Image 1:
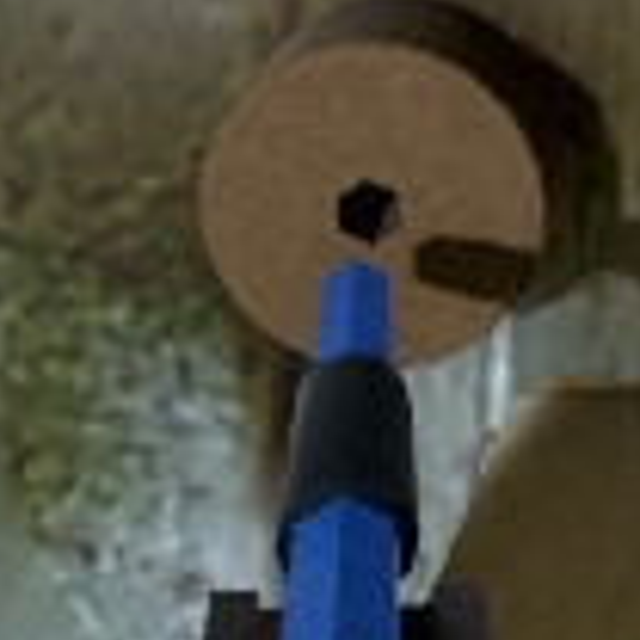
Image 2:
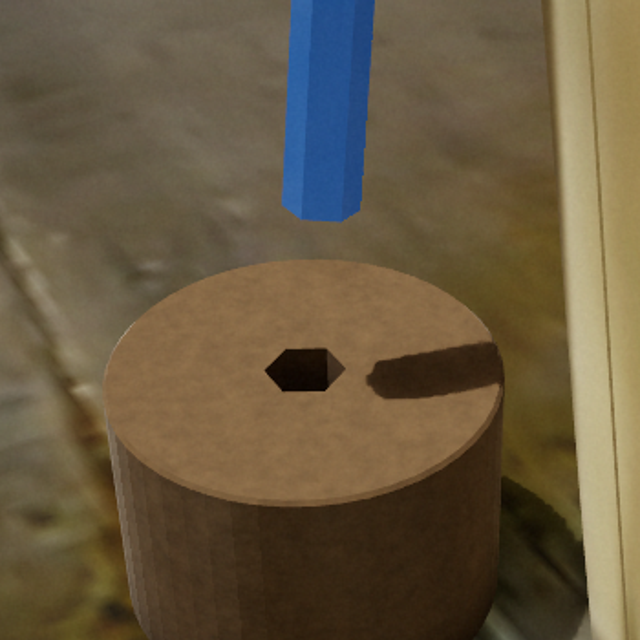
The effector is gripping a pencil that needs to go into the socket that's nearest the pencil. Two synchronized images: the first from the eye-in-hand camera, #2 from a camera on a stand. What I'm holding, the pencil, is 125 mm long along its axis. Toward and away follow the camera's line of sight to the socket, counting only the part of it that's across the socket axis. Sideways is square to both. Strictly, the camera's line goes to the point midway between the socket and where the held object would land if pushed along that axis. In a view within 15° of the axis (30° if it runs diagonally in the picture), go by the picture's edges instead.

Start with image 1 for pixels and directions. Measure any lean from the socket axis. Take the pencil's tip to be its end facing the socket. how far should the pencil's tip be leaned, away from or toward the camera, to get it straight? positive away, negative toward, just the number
-10°
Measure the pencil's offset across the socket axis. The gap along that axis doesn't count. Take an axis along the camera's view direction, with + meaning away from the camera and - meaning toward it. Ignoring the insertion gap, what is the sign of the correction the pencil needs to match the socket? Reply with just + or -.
-
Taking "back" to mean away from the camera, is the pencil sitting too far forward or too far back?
too far back
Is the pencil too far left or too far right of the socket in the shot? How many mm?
Right, 2.9 mm
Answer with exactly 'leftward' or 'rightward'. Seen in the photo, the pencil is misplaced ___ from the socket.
rightward
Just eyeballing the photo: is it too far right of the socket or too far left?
It's too far right.
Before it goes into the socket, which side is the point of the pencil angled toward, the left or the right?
It's angled toward the left.
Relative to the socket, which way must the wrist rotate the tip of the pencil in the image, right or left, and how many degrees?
Right, 5 degrees
